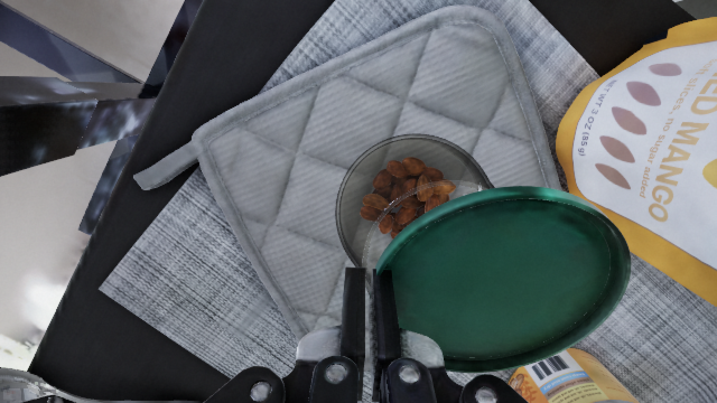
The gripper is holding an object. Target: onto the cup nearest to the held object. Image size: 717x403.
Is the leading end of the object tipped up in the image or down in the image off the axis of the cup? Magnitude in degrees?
Up, 22°
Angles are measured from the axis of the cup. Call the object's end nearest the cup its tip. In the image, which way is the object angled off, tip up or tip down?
Tip up
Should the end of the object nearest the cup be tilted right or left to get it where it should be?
left
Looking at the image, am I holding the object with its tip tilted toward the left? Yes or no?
No
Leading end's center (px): (491,288)
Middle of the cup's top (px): (445,262)
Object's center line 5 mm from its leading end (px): (495,298)
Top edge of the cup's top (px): (450,179)
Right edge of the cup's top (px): (528,260)
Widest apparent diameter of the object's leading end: 256 px
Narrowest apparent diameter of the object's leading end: 169 px
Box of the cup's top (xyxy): [362, 180, 527, 336]
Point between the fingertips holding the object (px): (367,288)
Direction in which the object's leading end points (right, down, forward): [-0.01, -0.60, 0.80]
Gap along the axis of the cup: 21 mm
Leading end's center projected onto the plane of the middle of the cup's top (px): (473,265)
